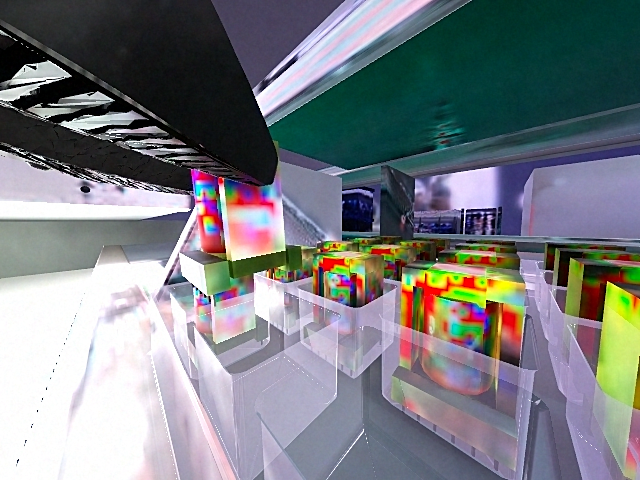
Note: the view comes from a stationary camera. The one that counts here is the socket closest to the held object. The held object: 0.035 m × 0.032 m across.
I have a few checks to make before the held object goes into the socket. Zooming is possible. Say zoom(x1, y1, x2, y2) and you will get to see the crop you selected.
zoom(120, 110, 410, 400)
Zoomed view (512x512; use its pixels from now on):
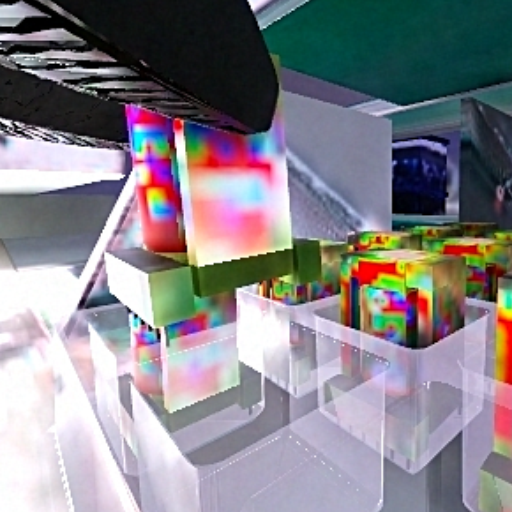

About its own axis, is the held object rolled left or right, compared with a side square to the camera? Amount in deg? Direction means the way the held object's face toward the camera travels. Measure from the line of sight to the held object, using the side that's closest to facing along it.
right, 23°

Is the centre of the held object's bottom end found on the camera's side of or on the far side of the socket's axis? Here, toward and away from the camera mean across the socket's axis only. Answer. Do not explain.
far side

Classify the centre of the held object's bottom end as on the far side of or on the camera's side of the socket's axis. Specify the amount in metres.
far side, 0.0112 m

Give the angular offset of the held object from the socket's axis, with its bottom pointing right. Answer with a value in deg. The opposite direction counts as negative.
3

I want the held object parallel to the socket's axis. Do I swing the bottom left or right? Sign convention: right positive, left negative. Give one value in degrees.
-3

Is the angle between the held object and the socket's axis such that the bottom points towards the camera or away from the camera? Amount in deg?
away, 2°

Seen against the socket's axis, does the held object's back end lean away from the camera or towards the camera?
towards

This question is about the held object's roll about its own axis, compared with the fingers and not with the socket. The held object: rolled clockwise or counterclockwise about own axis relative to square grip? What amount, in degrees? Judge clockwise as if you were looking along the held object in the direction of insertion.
clockwise, 1°

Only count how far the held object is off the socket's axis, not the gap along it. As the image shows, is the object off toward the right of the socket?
No

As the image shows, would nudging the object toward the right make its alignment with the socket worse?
No

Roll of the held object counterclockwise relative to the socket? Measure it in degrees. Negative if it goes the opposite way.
0
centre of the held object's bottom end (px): (219, 306)
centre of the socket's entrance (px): (258, 365)
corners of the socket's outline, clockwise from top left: (121, 366), (285, 318), (396, 364), (198, 473)
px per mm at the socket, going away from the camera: 2.2
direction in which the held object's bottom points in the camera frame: [0.04, 0.99, 0.13]
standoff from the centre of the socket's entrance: 0.0102 m
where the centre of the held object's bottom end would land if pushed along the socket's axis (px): (221, 349)
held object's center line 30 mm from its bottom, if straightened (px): (214, 174)
